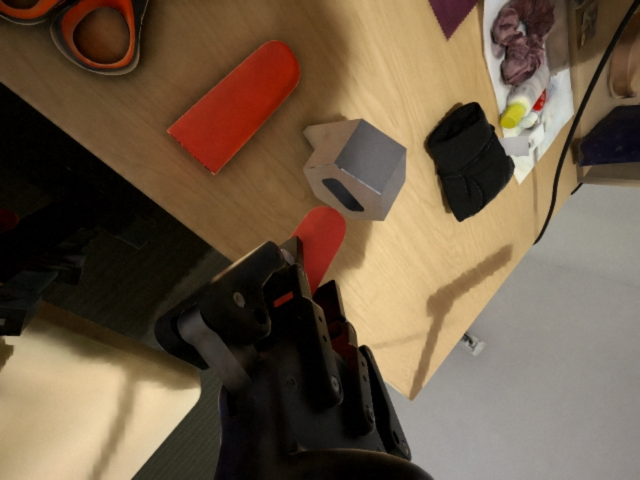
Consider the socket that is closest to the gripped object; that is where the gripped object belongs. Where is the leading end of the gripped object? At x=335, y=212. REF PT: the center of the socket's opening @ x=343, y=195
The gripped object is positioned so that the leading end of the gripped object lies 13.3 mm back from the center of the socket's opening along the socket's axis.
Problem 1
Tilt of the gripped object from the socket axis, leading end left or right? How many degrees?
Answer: 2° right
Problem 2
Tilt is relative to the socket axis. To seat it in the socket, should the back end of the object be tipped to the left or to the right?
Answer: right
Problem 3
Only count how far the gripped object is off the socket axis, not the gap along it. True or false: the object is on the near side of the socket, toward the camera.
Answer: False
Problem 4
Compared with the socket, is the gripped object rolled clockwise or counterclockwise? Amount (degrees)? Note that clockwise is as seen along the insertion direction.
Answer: 8° clockwise
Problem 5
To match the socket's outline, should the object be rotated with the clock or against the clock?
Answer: against
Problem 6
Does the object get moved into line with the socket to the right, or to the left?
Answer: left
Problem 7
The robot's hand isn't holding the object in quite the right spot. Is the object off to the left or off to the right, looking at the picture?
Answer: It's off to the right.
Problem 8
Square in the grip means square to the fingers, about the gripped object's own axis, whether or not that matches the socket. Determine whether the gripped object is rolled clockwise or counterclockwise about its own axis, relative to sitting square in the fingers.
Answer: Clockwise
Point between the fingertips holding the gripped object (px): x=306, y=267
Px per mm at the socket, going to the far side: 0.6
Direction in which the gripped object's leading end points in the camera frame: [0.52, -0.82, 0.25]
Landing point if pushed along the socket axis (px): x=343, y=199
